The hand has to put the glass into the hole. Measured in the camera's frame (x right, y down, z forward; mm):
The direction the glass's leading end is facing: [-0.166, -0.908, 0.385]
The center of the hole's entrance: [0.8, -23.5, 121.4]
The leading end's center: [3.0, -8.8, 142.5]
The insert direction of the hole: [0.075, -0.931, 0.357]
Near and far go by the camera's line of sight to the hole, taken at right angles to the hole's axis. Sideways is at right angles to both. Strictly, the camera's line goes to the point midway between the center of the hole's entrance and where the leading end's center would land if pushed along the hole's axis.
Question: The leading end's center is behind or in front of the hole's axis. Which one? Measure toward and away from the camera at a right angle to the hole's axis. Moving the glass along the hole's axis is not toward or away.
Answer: behind

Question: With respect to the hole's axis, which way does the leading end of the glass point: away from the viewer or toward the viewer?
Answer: away

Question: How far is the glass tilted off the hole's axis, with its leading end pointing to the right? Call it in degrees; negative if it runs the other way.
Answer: -14

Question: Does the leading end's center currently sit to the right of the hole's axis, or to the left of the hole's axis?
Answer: right
